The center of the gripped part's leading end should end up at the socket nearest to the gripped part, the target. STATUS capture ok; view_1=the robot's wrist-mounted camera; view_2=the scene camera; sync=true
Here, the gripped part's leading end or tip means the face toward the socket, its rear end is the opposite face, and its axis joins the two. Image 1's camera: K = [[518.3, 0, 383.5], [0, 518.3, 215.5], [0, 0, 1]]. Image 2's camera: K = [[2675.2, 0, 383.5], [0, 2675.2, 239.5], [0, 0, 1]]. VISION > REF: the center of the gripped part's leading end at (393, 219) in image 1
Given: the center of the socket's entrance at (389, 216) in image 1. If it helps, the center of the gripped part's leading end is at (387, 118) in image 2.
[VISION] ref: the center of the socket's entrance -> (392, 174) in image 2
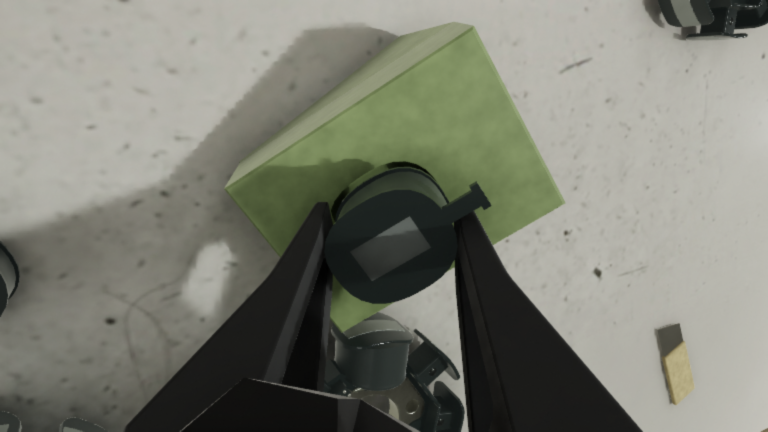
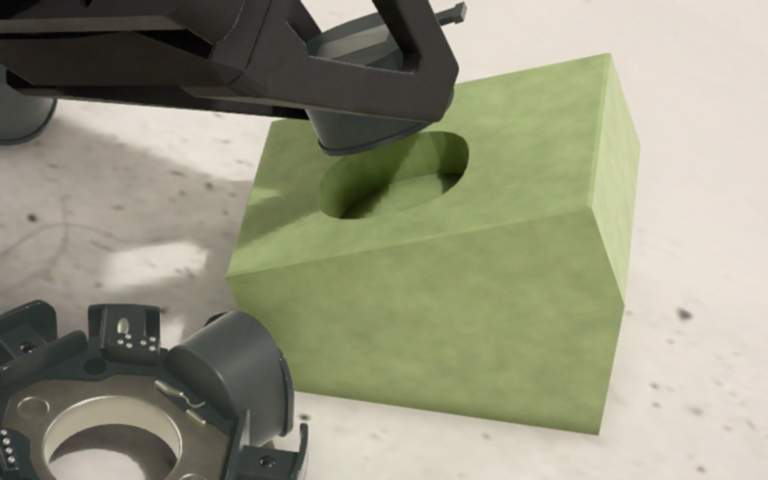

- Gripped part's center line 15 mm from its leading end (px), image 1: (391, 240)
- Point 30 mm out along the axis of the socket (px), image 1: (399, 260)
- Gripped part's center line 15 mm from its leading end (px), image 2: (361, 63)
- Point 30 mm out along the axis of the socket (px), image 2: (351, 68)
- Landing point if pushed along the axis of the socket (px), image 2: (404, 163)
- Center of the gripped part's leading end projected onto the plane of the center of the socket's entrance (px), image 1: (389, 203)

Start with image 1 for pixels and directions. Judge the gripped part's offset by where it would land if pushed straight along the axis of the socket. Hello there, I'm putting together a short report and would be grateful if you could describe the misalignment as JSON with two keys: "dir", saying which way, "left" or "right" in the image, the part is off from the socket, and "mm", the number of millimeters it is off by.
{"dir": "right", "mm": 1.0}

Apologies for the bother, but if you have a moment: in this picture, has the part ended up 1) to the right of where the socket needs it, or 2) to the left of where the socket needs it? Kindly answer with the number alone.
1

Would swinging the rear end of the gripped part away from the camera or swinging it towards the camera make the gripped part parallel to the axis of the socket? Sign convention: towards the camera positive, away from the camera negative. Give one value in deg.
-3

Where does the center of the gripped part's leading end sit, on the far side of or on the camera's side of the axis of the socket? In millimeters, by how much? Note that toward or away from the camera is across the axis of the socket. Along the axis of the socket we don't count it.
4.3 mm to the camera's side

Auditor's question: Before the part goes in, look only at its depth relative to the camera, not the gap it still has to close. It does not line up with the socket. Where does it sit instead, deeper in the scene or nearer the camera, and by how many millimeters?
Nearer the camera, 4.3 mm

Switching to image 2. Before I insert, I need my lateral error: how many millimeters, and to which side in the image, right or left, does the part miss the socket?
3.5 mm, right
